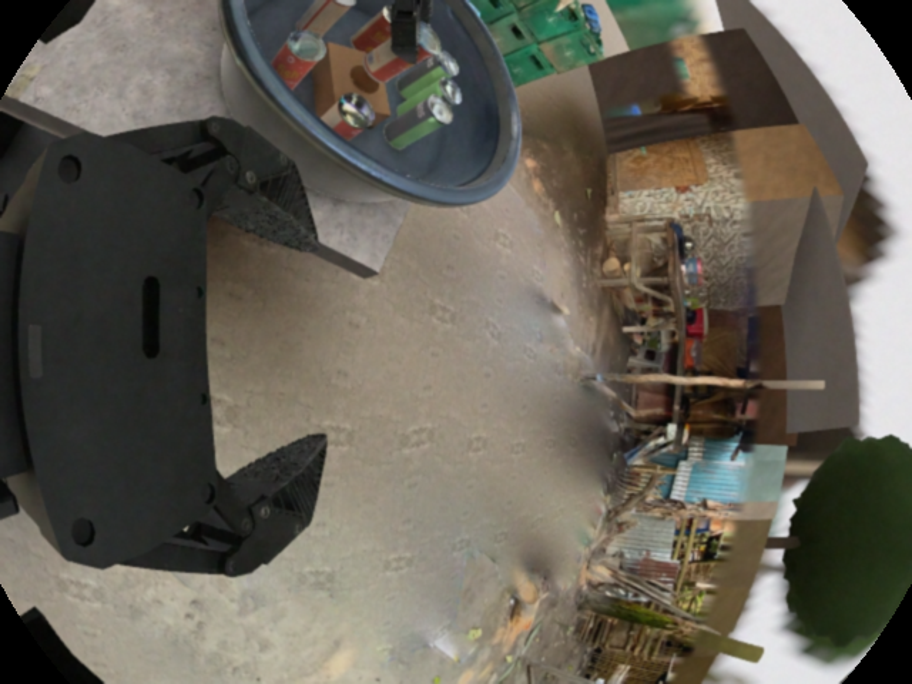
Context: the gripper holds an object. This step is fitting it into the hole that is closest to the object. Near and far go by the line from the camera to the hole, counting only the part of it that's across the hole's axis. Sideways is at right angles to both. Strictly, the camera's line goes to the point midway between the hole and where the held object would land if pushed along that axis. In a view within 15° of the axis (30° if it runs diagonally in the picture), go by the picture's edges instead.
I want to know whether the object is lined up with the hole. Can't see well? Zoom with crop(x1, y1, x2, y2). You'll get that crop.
crop(300, 0, 450, 150)
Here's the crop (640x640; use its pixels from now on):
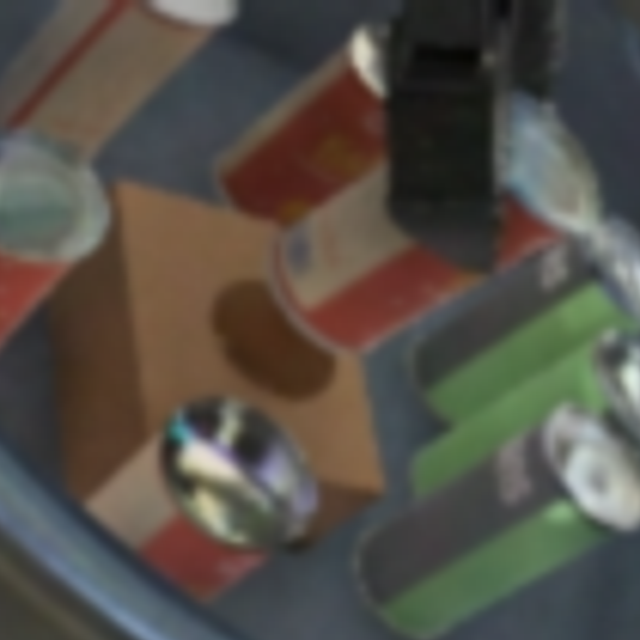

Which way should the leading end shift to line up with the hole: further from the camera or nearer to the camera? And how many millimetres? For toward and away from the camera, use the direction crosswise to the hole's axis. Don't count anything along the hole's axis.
Can't tell exactly from this view: probably between 2.0 mm nearer and 12.0 mm further. A closer look or another angle would help.
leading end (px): (324, 290)
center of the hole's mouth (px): (274, 339)
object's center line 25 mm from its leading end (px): (382, 253)
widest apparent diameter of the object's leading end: 149 px
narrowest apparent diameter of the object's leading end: 87 px
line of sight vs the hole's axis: 53 deg

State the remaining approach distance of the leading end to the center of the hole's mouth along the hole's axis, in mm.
Hard to tell from this far: probably 26 to 82 mm. A closer look would help.
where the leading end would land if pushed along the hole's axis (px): (256, 347)
